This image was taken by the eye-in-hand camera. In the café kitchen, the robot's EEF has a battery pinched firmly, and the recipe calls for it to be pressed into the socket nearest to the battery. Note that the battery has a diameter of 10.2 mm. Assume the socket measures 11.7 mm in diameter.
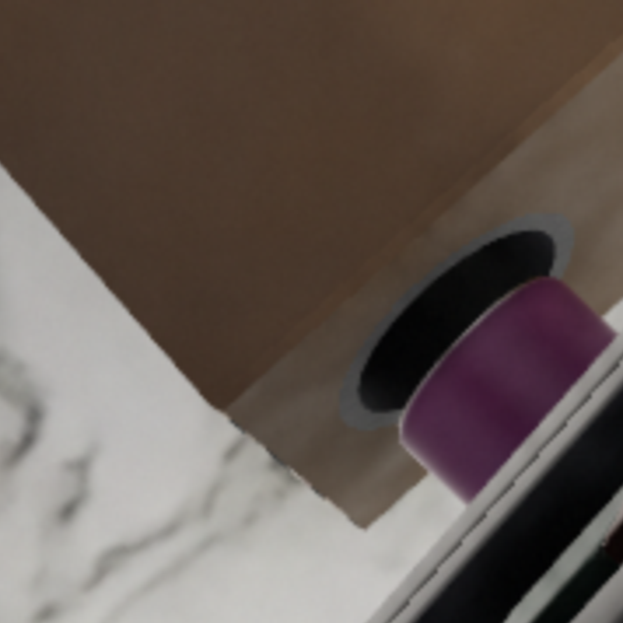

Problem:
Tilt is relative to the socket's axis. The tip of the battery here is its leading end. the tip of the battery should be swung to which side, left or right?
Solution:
right
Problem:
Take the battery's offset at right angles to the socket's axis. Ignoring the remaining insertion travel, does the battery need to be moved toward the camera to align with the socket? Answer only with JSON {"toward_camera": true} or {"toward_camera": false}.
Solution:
{"toward_camera": false}
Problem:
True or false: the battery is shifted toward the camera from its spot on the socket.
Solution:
True
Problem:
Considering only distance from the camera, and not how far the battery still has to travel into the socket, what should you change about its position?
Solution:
Move it farther from the camera
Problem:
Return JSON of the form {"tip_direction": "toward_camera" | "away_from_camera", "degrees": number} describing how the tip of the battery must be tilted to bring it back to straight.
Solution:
{"tip_direction": "away_from_camera", "degrees": 8.4}
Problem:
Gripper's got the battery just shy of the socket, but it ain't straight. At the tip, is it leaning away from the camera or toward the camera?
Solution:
Toward
